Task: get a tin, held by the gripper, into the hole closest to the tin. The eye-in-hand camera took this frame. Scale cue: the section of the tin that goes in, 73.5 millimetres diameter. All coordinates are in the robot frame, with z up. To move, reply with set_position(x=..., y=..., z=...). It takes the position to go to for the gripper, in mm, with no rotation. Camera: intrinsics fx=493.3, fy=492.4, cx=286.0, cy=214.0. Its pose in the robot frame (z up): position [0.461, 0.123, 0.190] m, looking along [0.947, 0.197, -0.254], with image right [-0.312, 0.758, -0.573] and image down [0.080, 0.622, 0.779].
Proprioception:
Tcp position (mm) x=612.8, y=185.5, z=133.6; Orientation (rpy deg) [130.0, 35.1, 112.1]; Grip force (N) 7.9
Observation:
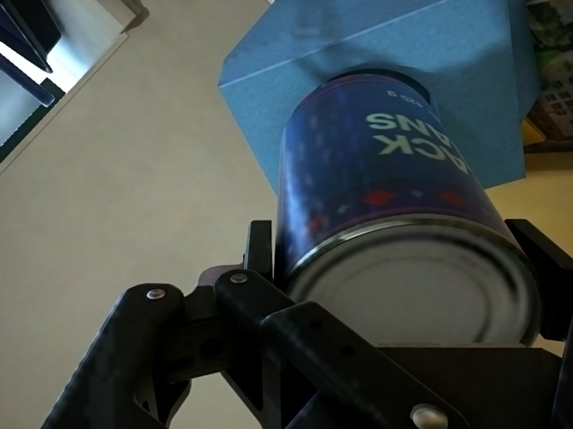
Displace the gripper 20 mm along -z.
set_position(x=612.8, y=185.5, z=113.6)
